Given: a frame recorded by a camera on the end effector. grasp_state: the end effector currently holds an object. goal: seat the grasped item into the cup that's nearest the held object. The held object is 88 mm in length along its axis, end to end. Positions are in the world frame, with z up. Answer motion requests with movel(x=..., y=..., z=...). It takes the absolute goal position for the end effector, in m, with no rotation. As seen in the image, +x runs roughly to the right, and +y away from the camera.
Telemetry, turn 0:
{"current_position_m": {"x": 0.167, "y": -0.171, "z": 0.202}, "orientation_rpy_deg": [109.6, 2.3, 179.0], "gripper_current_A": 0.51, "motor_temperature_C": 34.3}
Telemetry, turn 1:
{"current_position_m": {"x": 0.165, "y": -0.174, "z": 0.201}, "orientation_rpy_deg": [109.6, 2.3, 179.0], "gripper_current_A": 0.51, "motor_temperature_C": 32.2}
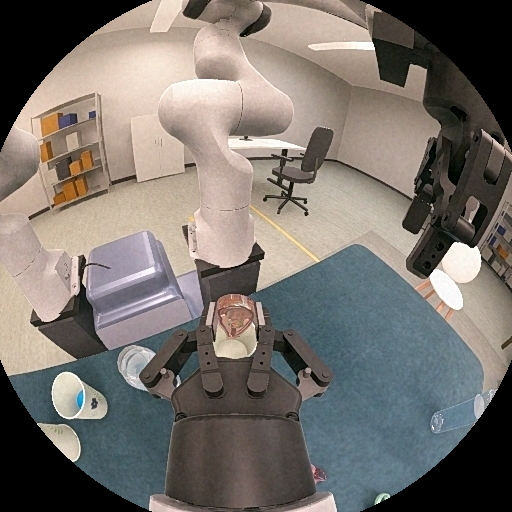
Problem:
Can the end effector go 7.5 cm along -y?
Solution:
movel(x=0.165, y=-0.249, z=0.201)
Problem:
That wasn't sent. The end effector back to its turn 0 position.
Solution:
movel(x=0.167, y=-0.171, z=0.202)
